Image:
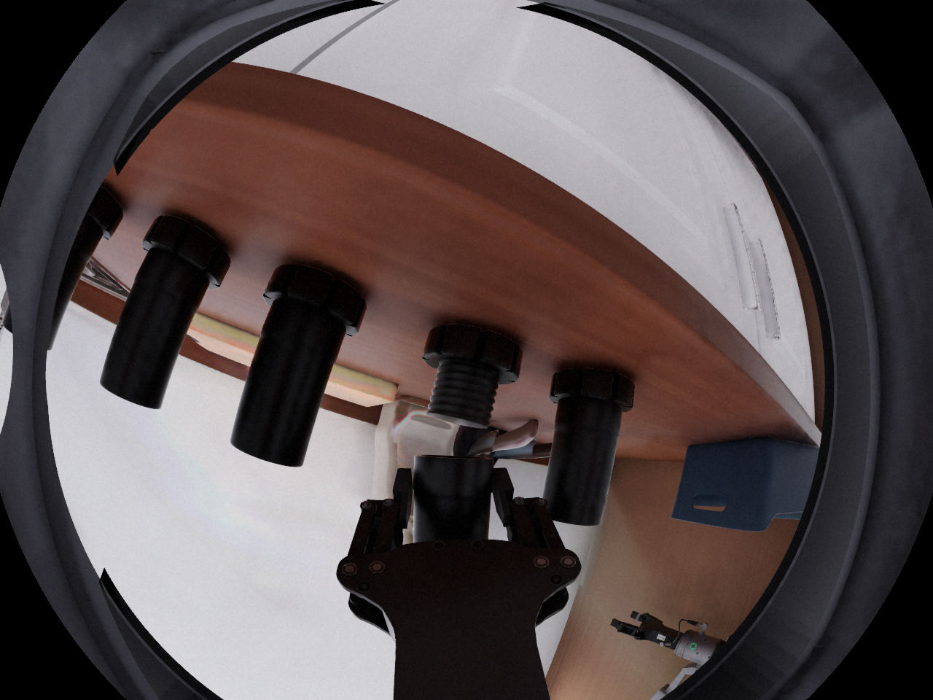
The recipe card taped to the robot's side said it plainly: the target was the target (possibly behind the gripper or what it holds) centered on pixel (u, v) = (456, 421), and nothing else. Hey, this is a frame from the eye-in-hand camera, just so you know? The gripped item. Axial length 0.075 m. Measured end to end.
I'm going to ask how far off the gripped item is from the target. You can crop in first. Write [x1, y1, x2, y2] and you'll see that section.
[360, 380, 540, 560]
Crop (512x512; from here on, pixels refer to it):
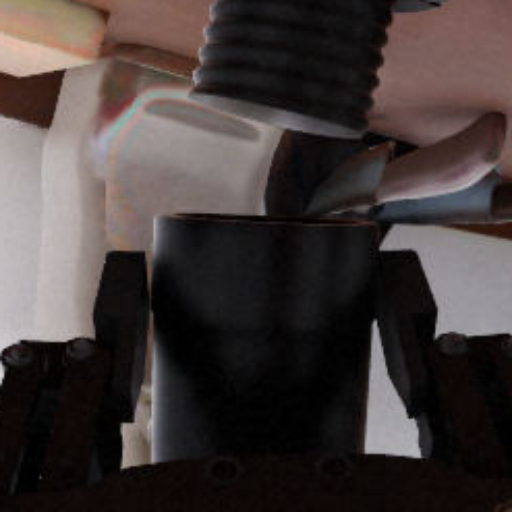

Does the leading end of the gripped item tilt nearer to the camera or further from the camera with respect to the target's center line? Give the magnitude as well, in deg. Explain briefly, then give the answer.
If it were straight, the gripped item would be seen about 91° from end-on
It's seen about 92° from end-on
Its tail end leans 92 - 91 = 1° further from the camera, so its leading end points nearer to the camera
Answer: 1 deg nearer

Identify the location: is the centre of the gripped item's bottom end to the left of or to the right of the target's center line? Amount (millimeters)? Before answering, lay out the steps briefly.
Leading end at (267, 218), target at (275, 118)
Gap along the axis ≈ 19.3 mm
Pushed straight on, it lands at (290, 122)
Its miss has a component of 15.4 px to the right
Scale that way ≈ 5.18 px/mm
Offset = 15.4 / 5.18 = 3.0 mm
Answer: 3.0 mm right
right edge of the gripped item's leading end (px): (379, 222)
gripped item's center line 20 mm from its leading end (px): (263, 320)
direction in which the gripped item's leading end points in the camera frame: [0.04, -0.96, 0.28]
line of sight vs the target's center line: 85 deg
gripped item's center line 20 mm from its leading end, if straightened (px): (243, 318)
